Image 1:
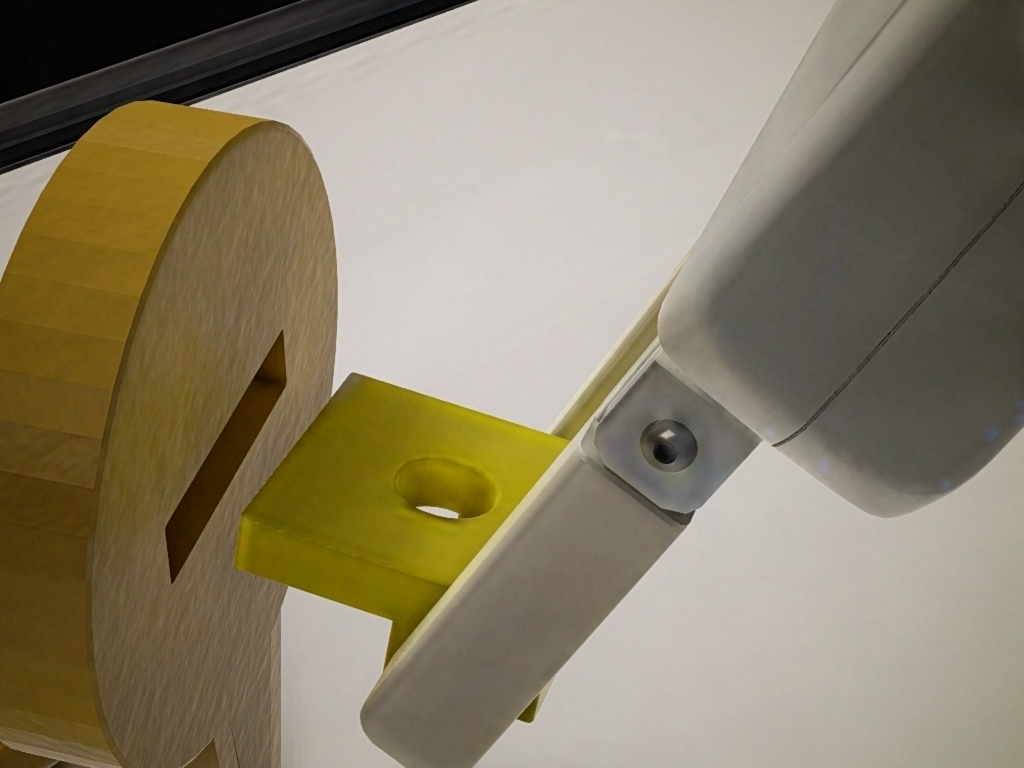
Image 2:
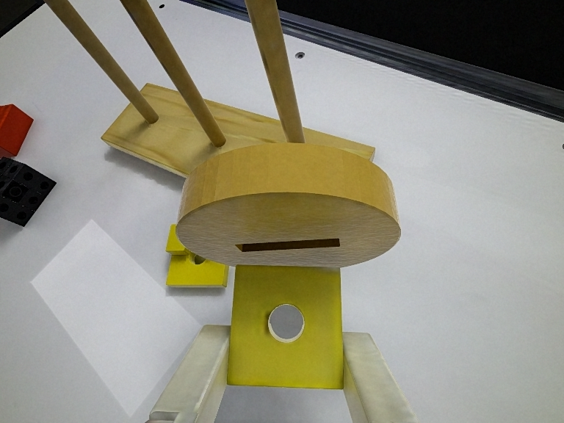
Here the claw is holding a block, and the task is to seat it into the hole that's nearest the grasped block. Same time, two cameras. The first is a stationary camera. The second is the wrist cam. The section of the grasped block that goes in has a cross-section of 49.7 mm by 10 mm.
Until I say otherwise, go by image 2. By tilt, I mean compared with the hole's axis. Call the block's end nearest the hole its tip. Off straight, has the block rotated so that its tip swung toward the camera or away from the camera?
Toward the camera
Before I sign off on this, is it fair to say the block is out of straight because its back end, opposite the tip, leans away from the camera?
Yes
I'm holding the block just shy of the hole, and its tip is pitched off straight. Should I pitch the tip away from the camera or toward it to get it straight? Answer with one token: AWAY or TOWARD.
AWAY
